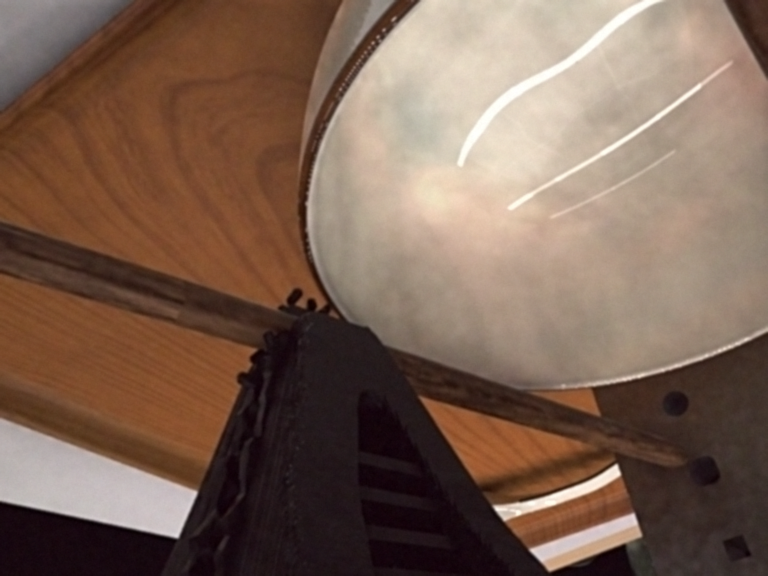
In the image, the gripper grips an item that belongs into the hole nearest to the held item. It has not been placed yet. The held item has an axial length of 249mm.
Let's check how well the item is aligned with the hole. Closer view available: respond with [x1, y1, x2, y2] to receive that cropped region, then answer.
[630, 380, 760, 510]
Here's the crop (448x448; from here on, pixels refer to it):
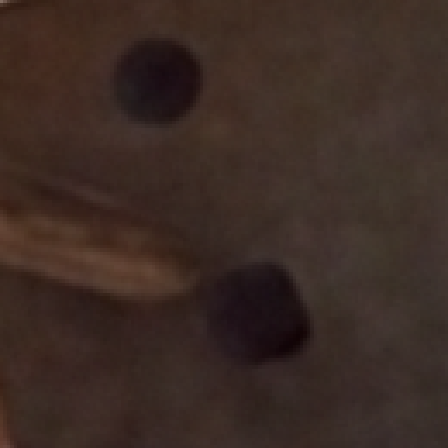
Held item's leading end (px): [161, 261]
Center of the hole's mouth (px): [254, 314]
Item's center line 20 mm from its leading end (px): [50, 226]
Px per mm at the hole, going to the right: 13.0
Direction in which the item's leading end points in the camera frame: [0.68, 0.28, 0.67]
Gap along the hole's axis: 7.7 mm
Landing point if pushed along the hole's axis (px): [199, 285]
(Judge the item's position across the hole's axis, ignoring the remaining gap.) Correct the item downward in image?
Yes
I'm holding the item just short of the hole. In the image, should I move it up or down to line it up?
down
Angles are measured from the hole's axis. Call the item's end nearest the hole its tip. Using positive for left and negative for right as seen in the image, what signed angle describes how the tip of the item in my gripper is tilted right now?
-2°
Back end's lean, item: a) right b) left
b
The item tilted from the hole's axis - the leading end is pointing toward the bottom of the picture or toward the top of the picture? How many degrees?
Up, 7°
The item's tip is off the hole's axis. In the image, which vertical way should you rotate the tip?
Down
